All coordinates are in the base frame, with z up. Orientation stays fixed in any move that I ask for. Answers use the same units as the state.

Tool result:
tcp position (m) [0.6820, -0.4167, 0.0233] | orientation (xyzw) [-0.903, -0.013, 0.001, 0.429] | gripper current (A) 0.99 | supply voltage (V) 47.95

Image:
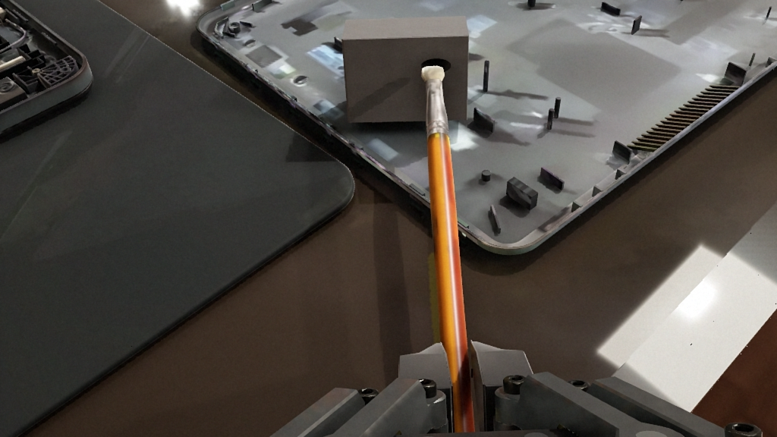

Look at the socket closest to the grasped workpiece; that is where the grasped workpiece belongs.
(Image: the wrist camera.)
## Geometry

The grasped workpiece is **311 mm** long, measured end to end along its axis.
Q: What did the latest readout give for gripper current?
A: 0.99 A

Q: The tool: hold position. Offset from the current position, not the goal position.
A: [0.0000, 0.0000, 0.0000]
